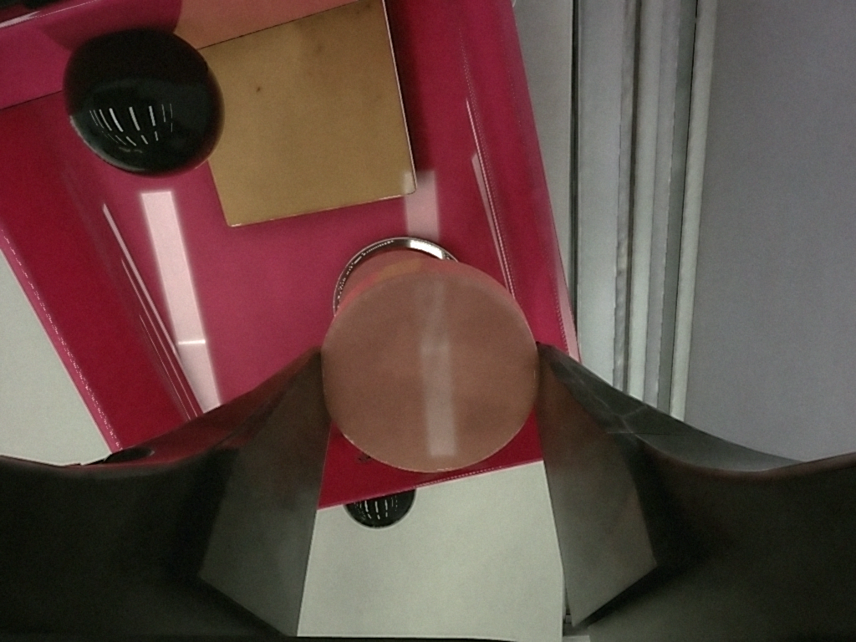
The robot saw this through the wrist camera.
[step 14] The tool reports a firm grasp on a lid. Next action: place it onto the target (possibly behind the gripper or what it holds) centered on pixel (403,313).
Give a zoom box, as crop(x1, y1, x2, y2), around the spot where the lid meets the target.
crop(210, 120, 620, 530)
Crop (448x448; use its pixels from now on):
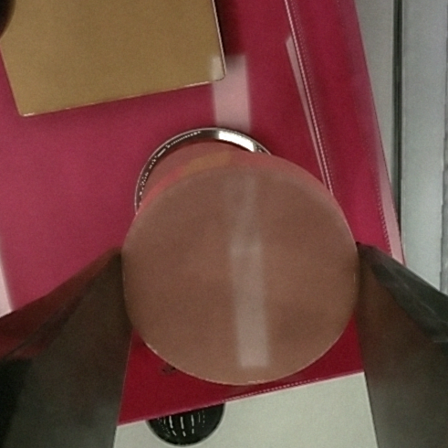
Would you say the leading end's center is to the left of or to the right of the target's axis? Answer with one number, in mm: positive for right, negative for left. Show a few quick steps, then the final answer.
Leading end at (239, 260), target at (211, 211)
Gap along the axis ≈ 58.2 mm
Pushed straight on, it lands at (241, 191)
Its miss has a component of 27.6 px right
Scale that way ≈ 2.93 px/mm
Offset = 27.6 / 2.93 = 9.4 mm
Answer: 9.4
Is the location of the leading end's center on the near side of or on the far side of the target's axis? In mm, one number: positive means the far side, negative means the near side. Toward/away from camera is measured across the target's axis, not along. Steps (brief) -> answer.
Leading end at (239, 260), target at (211, 211)
Gap along the axis ≈ 58.2 mm
Pushed straight on, it lands at (241, 191)
Its miss has a component of 22.7 px to the near side
Scale that way ≈ 2.79 px/mm
Offset = 22.7 / 2.79 = 8.1 mm
Answer: -8.1
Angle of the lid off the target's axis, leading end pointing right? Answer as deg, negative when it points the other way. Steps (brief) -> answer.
Leading end at (239, 260)
10 mm back along its center line: (239, 277)
If it were straight, that would be at (239, 277)
The difference has a component of 0.3 px left
At about 4.29 px/mm, that's 0.3 / 4.29 = 0.1 mm
Its tail end leans asin(0.1 / 10) = 1° that way, so its leading end points right
Answer: 1
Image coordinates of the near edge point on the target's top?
(217, 141)
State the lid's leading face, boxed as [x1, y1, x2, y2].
[127, 150, 352, 357]
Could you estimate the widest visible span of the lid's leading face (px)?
224 px
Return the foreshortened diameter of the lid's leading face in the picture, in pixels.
206 px
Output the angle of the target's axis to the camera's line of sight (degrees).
19°
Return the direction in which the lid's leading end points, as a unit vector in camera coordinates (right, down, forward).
[0.02, -0.34, 0.94]
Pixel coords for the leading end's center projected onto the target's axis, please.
(199, 286)
